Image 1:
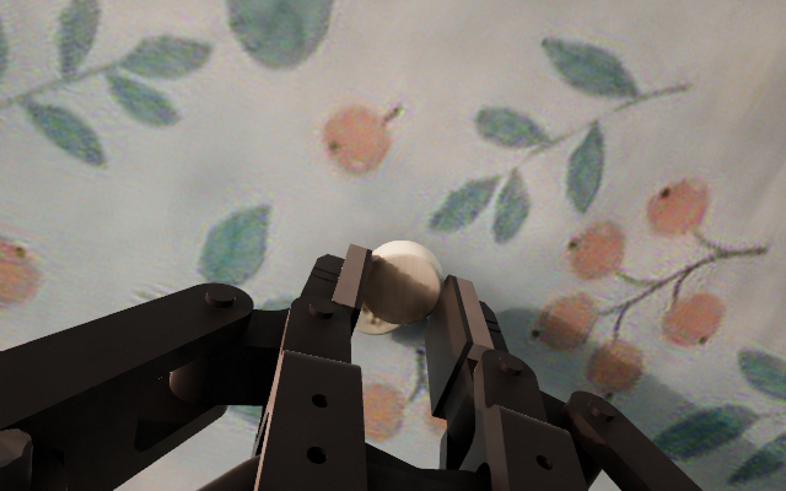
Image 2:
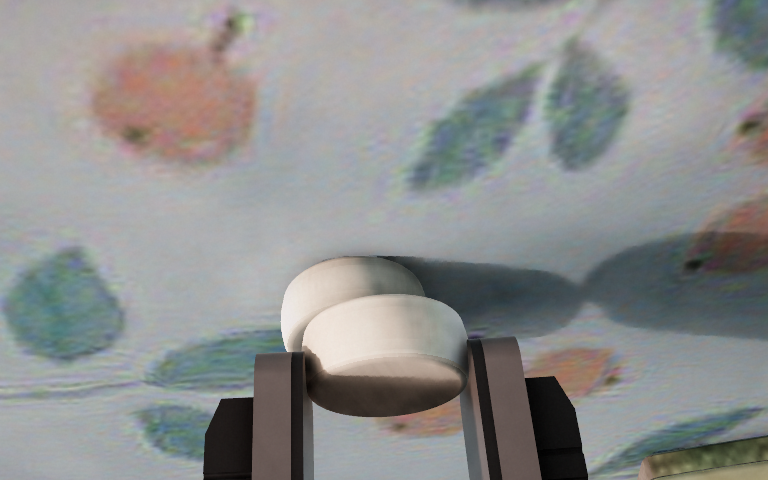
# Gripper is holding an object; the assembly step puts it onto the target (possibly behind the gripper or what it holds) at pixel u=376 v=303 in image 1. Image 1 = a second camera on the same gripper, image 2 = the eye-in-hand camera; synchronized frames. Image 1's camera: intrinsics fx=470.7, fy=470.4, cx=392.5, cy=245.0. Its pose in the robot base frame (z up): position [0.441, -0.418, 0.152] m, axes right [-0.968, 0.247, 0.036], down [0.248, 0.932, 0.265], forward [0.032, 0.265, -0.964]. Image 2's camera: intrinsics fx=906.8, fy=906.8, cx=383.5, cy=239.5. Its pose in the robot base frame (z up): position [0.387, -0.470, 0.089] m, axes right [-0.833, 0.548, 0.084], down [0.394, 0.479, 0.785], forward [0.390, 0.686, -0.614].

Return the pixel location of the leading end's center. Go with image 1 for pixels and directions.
(401, 275)
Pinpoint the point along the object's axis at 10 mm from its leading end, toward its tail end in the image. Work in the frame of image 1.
(402, 290)
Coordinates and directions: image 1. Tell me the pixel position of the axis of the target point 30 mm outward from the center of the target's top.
(376, 346)
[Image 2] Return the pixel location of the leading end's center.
(383, 327)
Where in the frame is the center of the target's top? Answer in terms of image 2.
(357, 345)
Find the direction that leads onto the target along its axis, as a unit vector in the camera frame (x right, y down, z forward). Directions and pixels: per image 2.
[-0.08, -0.78, 0.61]
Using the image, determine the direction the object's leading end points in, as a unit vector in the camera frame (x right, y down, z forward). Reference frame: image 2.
[-0.07, -0.86, 0.51]
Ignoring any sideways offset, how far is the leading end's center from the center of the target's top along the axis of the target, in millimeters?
5.3 mm
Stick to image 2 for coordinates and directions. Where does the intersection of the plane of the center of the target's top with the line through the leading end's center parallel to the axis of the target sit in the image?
(380, 298)
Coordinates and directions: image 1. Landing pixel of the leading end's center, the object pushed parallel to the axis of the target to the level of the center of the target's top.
(401, 270)
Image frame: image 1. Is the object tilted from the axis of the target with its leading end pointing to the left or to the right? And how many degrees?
3.3 degrees right
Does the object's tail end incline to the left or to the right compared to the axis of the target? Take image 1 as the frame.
Left
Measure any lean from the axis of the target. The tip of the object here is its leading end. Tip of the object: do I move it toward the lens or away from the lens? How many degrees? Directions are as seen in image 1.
Away from the lens, 6.4°
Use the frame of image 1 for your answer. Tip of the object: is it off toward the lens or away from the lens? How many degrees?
Toward the lens, 6.4°
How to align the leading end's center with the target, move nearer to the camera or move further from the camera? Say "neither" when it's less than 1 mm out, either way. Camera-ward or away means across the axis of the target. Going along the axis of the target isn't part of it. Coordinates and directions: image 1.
Further
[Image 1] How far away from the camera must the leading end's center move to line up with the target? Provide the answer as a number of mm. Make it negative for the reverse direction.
10.5
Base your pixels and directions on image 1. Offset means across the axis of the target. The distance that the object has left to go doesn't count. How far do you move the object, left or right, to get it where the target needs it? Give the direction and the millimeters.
8.7 mm left
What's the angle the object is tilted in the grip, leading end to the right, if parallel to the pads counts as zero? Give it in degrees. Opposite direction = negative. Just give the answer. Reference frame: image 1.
-0.3
